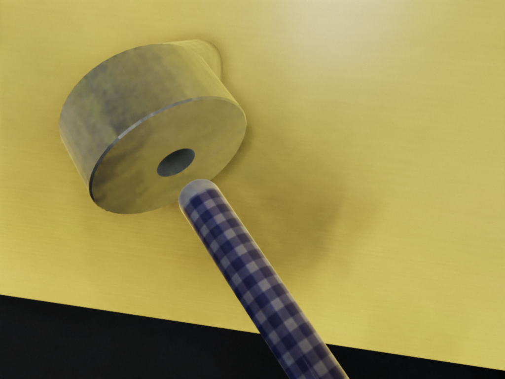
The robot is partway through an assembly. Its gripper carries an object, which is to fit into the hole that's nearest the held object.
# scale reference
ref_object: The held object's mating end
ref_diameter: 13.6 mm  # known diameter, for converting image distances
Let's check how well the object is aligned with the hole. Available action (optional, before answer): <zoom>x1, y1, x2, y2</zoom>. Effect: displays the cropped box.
<zoom>60, 80, 310, 330</zoom>
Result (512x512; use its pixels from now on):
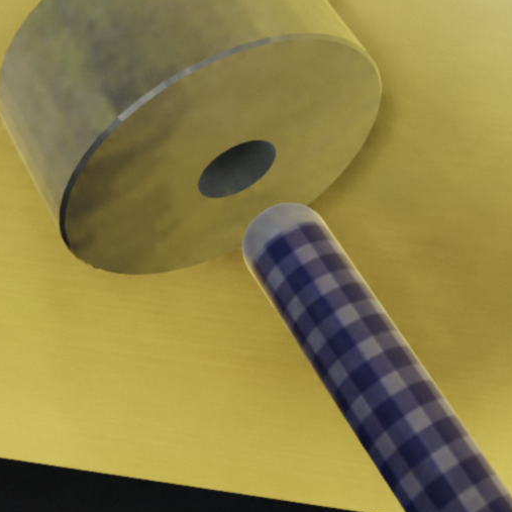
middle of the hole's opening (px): (237, 169)
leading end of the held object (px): (268, 217)
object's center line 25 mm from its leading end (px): (347, 339)
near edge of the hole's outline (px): (225, 150)
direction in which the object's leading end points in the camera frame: [-0.53, -0.70, 0.48]
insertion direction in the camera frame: [-0.55, -0.77, 0.33]
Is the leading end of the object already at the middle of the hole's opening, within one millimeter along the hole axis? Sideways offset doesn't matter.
no
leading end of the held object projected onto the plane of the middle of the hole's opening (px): (232, 160)
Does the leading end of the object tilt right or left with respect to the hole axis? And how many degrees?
0.0 degrees
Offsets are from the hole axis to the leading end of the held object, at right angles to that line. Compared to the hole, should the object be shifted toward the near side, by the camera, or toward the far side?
Toward the far side, 3.6 mm.
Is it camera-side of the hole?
Yes.
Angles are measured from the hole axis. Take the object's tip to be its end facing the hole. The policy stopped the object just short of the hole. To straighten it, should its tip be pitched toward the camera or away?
Its tip should be pitched toward the camera.
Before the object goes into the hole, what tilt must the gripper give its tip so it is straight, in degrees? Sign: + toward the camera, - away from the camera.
+9.5°
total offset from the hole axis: 3.7 mm
